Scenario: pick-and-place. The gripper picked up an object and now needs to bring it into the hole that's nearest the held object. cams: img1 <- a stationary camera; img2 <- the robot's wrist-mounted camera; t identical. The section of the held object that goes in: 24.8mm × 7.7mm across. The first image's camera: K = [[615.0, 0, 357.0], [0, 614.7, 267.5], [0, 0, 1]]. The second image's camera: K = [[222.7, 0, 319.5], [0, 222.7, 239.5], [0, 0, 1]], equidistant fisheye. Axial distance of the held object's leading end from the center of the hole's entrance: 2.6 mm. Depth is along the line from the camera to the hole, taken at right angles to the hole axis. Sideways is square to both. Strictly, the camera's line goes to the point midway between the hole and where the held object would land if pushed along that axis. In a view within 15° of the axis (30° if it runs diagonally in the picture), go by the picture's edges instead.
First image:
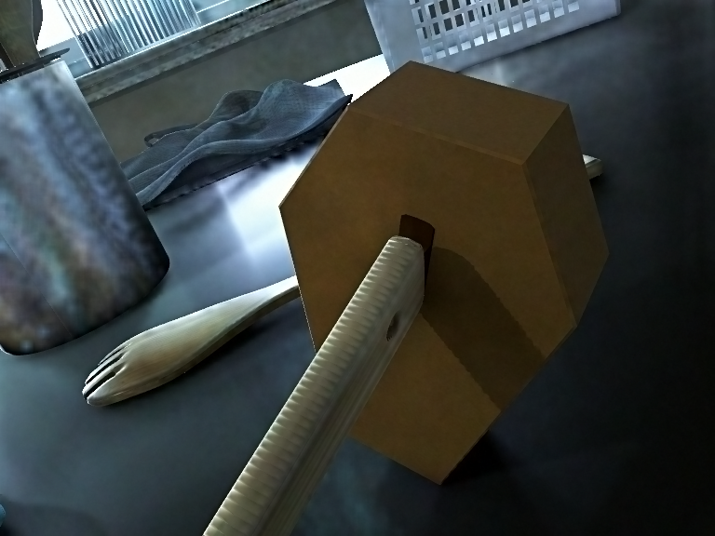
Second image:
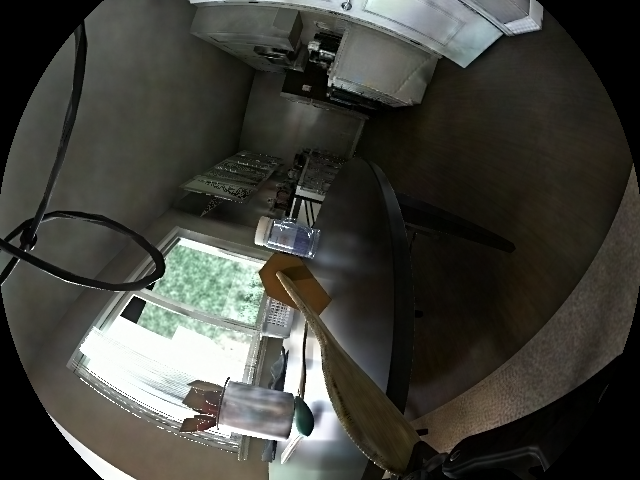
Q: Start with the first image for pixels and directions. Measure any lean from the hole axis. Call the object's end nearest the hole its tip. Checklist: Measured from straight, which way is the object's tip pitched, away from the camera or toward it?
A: The tip is pitched 13° toward the camera.
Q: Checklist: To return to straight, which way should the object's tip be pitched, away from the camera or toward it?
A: The tip should be pitched 13° away from the camera.
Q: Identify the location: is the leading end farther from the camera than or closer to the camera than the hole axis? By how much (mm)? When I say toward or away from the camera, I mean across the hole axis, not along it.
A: closer, 1.8 mm
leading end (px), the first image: (412, 265)
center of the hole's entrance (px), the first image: (412, 262)
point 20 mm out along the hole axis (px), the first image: (370, 312)
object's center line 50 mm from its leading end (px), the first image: (292, 452)
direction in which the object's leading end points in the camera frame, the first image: [0.50, -0.72, 0.48]
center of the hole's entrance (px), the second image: (283, 277)
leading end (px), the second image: (282, 276)
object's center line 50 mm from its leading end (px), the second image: (289, 287)
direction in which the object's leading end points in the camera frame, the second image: [-0.33, -0.14, 0.94]
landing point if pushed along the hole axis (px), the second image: (282, 275)
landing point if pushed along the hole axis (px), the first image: (417, 259)
